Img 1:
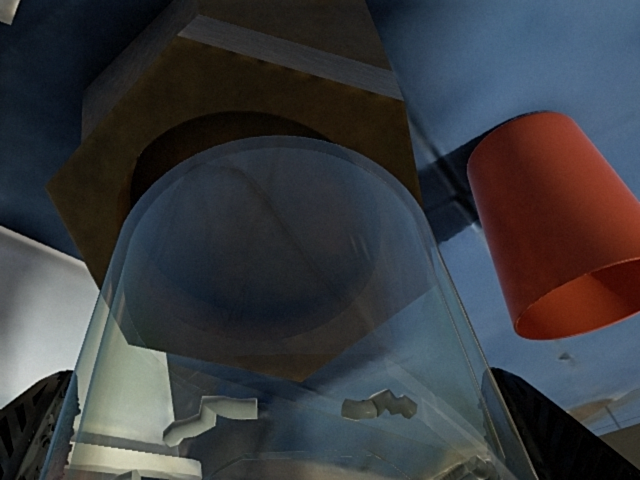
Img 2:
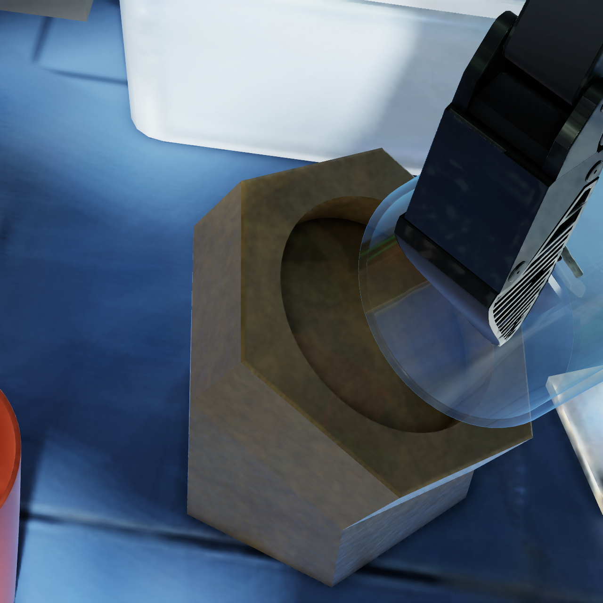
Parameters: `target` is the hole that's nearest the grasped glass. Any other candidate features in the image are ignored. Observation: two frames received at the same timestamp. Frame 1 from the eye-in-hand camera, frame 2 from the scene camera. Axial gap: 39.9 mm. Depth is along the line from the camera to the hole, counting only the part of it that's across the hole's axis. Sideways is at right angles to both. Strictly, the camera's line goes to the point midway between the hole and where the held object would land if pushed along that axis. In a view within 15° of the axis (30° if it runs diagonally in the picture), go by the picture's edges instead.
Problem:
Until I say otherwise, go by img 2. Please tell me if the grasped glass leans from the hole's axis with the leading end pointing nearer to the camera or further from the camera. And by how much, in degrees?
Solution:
6° further
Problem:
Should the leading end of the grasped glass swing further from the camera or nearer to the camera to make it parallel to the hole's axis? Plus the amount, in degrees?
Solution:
6° nearer
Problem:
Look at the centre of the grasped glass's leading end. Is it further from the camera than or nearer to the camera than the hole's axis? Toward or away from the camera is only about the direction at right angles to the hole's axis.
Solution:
Nearer
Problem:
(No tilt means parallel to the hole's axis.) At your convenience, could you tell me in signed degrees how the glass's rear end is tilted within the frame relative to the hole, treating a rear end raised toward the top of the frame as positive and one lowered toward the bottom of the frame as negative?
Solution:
-2°
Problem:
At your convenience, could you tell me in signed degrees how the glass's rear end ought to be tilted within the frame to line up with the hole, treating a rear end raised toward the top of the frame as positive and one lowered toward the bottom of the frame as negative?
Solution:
+2°
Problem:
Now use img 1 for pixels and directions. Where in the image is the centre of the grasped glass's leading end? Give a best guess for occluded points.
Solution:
(279, 290)
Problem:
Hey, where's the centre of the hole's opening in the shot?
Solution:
(249, 238)
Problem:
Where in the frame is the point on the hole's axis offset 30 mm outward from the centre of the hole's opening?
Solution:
(235, 299)
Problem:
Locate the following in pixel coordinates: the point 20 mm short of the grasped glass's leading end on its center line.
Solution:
(282, 345)
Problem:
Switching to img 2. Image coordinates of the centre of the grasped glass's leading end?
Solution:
(472, 299)
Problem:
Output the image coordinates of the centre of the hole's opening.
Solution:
(391, 311)
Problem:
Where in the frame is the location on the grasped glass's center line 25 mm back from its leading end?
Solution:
(527, 266)
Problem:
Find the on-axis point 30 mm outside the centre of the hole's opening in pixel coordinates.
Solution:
(451, 267)
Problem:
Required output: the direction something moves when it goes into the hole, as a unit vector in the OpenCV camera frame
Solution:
[-0.53, 0.42, 0.74]
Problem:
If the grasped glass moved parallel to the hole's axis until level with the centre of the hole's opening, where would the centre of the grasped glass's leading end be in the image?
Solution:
(390, 355)
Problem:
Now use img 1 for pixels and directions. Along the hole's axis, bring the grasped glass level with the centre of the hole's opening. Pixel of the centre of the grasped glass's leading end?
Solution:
(288, 209)
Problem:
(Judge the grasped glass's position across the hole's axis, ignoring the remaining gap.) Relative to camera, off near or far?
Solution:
Near
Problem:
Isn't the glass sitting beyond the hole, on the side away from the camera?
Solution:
No
